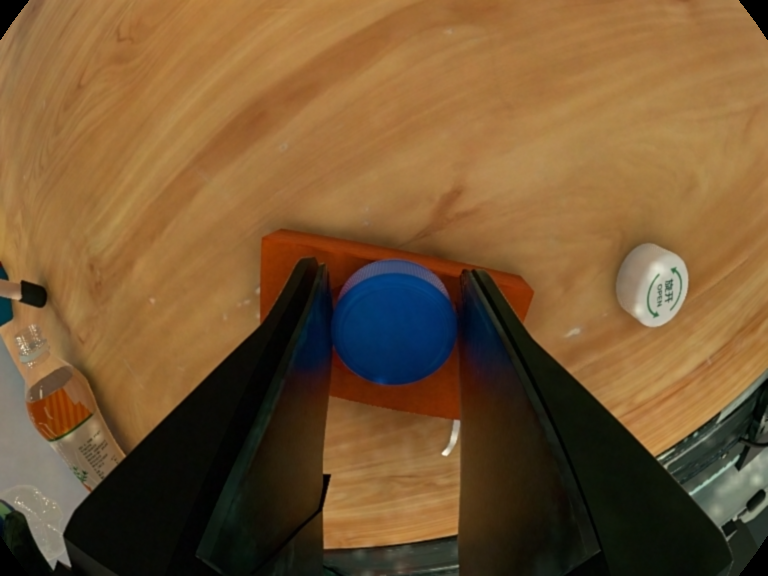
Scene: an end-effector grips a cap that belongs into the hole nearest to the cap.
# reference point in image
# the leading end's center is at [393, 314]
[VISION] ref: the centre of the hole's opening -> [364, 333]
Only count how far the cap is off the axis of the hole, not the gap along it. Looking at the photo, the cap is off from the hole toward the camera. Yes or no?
Yes
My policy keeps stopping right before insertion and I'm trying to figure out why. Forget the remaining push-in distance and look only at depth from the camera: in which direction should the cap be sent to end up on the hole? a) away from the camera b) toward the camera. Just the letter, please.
a
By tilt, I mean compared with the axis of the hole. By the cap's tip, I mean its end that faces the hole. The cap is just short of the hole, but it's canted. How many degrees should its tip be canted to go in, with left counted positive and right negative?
-5°
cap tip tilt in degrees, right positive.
-5
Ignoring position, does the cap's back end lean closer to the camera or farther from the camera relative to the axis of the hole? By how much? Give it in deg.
Closer, 2°
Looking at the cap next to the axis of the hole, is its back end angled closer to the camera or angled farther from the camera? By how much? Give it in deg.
Closer, 2°
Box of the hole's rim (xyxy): [311, 281, 419, 377]
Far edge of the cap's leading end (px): [379, 361]
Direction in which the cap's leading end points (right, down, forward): [0.03, -0.35, 0.93]
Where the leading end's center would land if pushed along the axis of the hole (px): [397, 294]
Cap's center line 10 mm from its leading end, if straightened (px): [390, 333]
